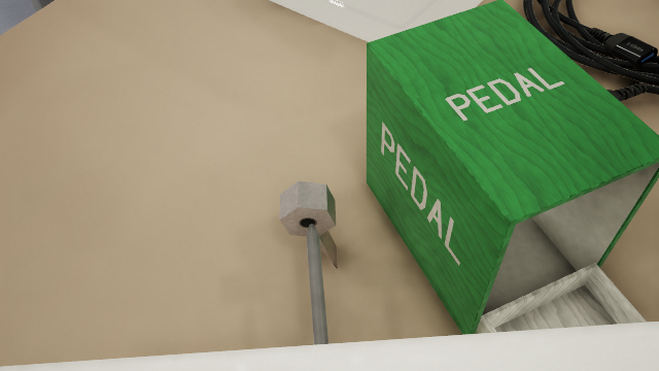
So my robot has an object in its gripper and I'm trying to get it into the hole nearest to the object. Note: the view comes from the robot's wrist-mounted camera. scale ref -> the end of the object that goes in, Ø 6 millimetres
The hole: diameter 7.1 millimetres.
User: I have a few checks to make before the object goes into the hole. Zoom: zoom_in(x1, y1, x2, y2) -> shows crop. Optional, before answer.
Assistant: zoom_in(230, 180, 340, 290)
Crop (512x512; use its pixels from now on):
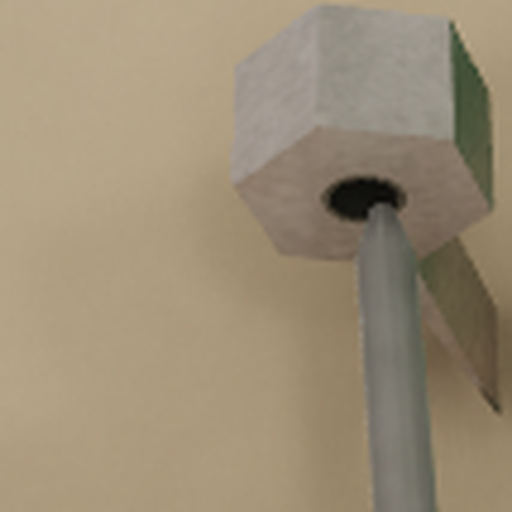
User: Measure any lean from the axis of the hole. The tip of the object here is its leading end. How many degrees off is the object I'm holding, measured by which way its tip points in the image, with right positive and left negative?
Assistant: -3°
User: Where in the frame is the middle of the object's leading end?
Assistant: (381, 207)
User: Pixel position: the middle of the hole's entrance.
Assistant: (364, 199)
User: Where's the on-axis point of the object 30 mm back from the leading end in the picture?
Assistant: (402, 475)
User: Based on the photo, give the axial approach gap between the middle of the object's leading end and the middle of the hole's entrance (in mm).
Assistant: 2.6 mm
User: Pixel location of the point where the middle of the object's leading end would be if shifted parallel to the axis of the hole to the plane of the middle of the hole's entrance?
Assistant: (381, 186)
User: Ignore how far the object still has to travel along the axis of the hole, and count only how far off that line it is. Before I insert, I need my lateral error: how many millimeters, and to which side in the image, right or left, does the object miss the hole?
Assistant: 1.7 mm, right
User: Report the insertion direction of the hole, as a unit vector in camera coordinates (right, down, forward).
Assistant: [-0.03, -0.78, 0.62]
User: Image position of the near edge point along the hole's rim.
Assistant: (364, 179)
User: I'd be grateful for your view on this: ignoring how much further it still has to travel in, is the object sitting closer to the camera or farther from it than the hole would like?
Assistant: closer
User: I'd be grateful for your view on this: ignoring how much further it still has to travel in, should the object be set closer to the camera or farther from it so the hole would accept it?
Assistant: farther
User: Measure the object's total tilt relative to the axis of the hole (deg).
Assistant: 3°
